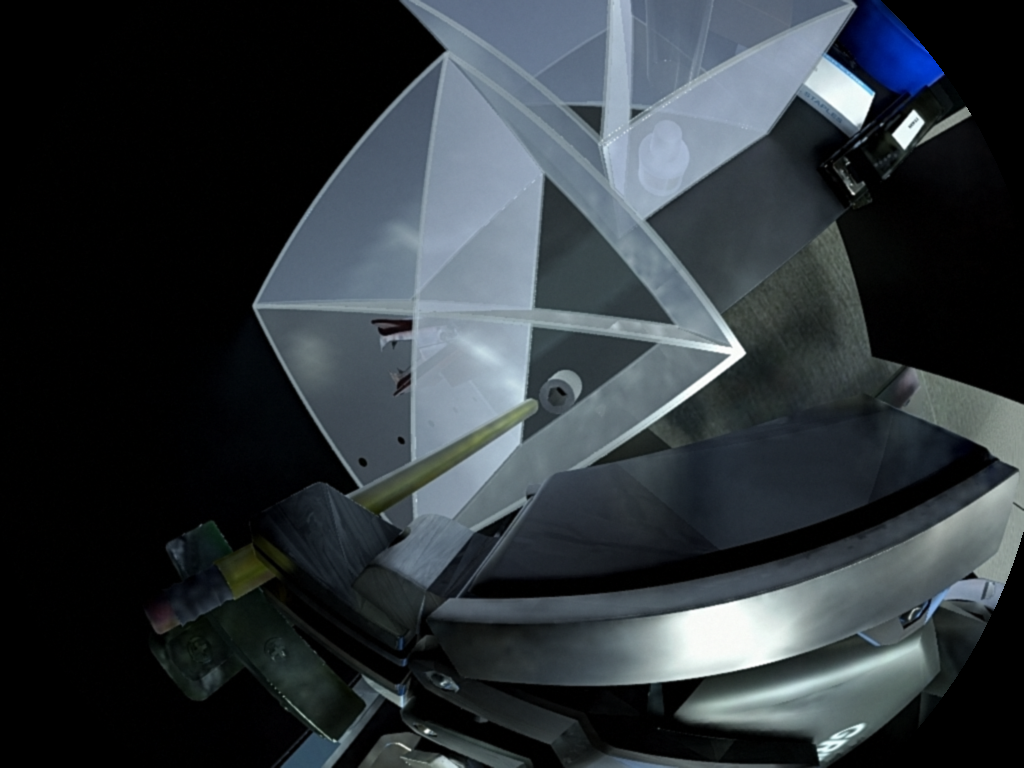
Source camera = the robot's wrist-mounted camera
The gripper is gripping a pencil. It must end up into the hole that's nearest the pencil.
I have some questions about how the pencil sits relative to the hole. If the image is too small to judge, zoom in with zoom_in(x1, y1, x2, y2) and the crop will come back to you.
zoom_in(490, 340, 590, 440)
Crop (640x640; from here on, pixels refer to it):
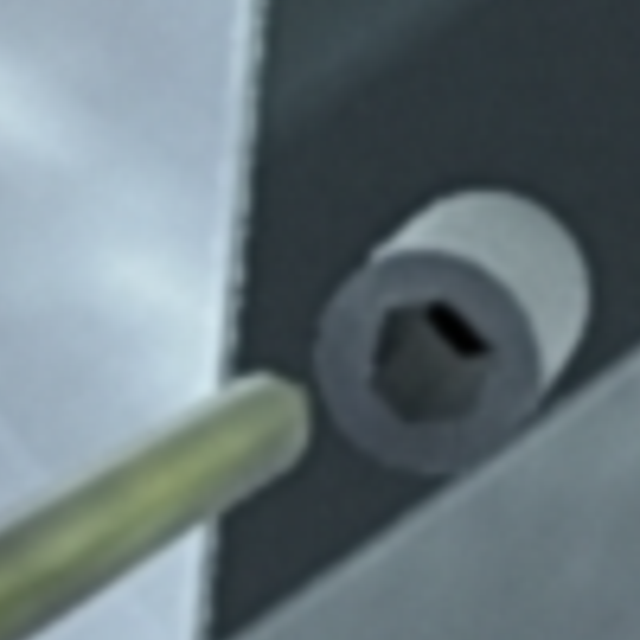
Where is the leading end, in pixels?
(313, 391)
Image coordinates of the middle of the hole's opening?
(425, 363)
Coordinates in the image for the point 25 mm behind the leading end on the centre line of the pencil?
(202, 458)
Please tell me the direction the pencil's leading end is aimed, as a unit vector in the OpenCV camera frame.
[0.40, -0.16, 0.90]
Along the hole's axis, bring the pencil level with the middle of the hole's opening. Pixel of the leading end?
(396, 311)
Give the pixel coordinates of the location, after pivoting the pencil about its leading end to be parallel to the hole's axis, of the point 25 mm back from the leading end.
(232, 470)
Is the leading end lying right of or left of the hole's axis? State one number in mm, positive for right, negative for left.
-3.1
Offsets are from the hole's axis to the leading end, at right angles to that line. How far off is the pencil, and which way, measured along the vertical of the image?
5.0 mm toward the top
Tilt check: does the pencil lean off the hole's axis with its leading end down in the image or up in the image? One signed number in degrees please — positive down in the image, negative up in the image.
2
